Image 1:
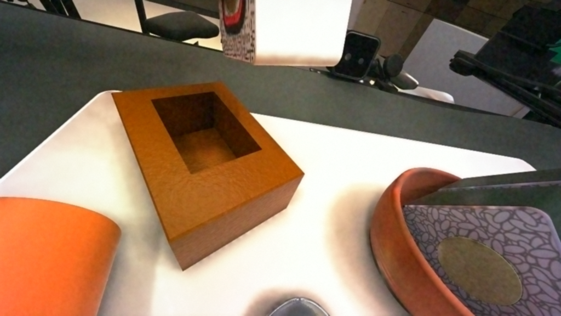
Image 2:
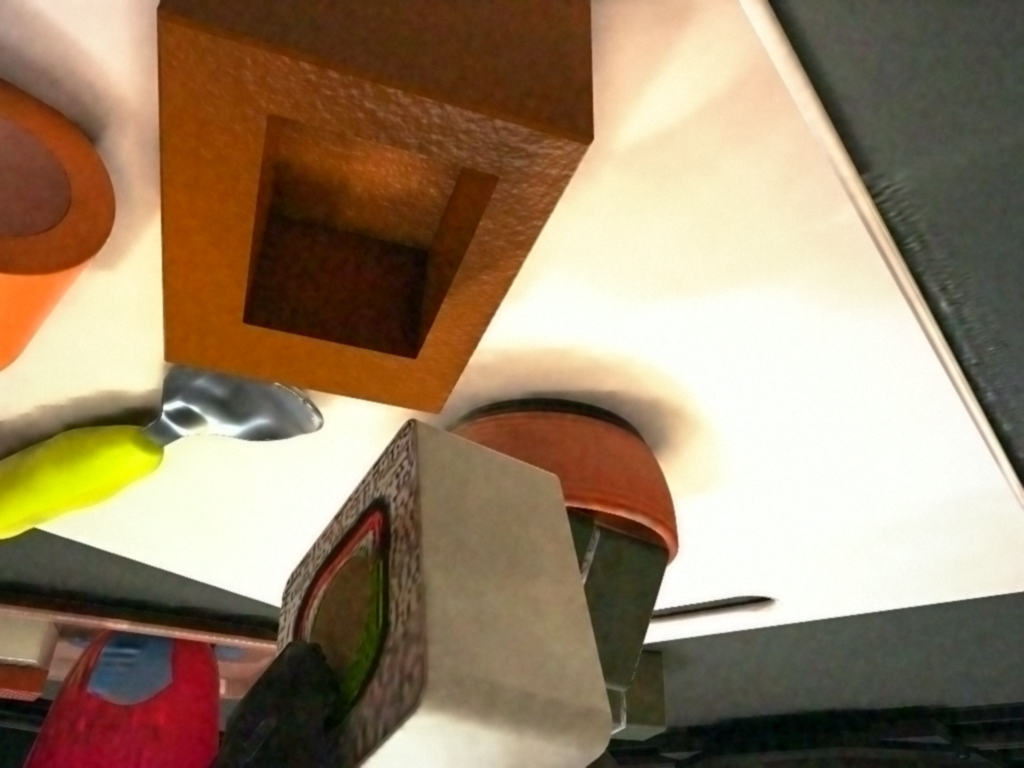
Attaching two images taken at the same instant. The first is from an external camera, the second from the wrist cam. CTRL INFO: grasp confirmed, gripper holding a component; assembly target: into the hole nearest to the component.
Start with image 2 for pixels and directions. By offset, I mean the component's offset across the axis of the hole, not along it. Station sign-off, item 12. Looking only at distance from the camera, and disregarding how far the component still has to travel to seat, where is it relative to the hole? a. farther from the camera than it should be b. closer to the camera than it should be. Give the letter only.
a

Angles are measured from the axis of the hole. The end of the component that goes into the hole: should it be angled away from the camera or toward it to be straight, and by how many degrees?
Toward the camera, 20°

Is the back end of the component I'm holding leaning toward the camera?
Yes.

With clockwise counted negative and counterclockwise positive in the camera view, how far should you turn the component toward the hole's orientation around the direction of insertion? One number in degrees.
+16°

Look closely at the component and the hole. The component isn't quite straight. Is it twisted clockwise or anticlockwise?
clockwise

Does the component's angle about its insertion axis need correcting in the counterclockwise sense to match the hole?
Yes.

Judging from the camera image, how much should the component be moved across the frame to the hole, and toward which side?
12.4 mm toward the left

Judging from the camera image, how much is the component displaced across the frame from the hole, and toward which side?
12.4 mm toward the right

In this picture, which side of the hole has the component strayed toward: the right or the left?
It has strayed toward the right.

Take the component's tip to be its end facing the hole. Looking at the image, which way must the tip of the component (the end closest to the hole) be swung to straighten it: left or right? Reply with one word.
right
